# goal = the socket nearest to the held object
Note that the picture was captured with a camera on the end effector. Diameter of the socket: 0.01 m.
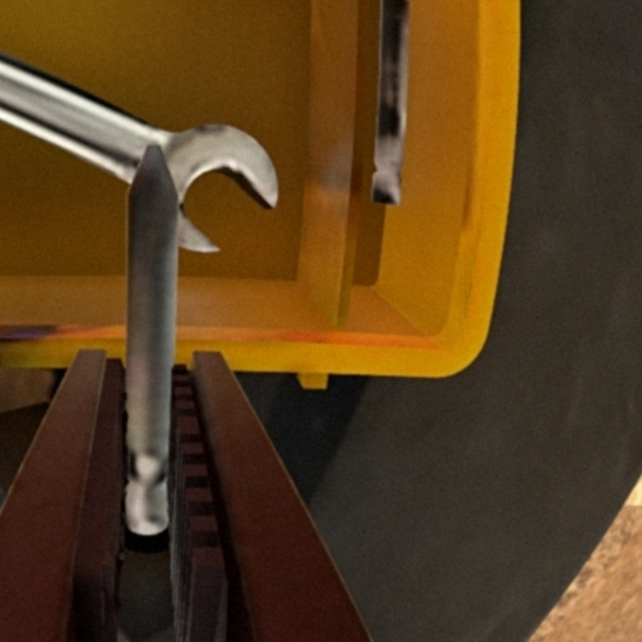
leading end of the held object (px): (146, 523)
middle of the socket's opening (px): (146, 533)
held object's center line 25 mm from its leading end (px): (150, 366)
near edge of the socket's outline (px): (146, 553)
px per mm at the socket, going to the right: 6.2
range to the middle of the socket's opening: 9.4 cm
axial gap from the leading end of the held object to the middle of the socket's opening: 5.2 mm
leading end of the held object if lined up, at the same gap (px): (147, 507)
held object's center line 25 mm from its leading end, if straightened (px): (148, 366)
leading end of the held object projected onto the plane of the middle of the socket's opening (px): (146, 550)
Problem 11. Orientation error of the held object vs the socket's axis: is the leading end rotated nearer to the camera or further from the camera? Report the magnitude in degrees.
0°
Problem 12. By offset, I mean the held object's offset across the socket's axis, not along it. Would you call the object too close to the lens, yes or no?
Yes
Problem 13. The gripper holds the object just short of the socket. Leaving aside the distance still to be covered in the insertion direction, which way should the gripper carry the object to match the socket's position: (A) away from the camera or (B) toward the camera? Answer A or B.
A
